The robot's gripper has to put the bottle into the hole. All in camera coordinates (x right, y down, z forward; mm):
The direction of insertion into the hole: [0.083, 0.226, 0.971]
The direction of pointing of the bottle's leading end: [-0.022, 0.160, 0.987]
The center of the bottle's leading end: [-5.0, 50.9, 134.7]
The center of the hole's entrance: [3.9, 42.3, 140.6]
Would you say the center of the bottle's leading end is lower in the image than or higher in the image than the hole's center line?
Lower
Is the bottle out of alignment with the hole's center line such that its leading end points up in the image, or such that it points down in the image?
Up
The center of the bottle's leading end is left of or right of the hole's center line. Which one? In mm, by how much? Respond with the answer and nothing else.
Left, 8.6 mm
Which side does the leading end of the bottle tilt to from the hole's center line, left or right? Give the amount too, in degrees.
Left, 6°
